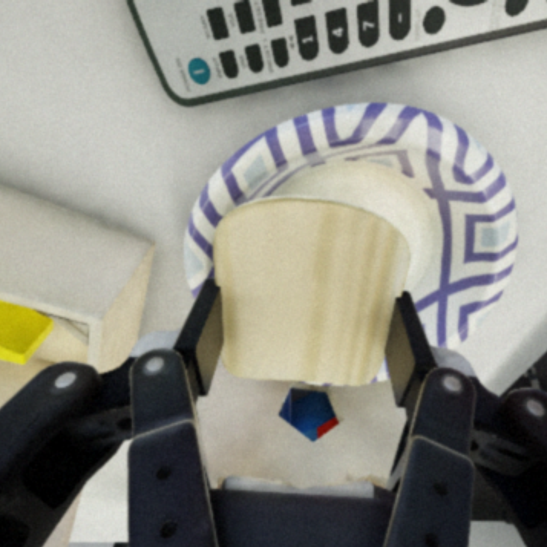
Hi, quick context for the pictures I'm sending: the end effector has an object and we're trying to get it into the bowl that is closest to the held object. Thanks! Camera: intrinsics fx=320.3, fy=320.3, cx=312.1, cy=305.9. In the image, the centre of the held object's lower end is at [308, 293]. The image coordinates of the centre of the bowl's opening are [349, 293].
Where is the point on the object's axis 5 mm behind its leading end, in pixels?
[308, 299]
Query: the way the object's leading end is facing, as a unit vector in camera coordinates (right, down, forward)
[-0.01, -0.43, 0.90]
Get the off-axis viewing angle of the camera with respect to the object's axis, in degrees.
23.4°
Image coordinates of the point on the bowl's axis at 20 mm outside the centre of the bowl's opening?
[355, 322]
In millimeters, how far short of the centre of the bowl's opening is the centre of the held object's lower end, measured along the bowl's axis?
23 mm
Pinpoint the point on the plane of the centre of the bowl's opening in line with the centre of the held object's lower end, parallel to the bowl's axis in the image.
[307, 259]
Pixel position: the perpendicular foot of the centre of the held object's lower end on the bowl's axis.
[356, 328]
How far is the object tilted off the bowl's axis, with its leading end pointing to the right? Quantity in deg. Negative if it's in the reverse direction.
-1.0
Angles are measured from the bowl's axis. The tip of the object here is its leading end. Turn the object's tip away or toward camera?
toward
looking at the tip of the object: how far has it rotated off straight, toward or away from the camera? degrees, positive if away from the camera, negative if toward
+14.9°
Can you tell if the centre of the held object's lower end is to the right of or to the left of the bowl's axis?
Left
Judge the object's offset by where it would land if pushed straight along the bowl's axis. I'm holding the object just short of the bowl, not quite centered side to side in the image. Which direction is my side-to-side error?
Leftward.
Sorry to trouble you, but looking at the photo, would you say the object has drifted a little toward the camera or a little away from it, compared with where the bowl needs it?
toward
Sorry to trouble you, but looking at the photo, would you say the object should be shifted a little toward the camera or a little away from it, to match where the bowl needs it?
away
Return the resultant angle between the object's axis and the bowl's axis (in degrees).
15.0°
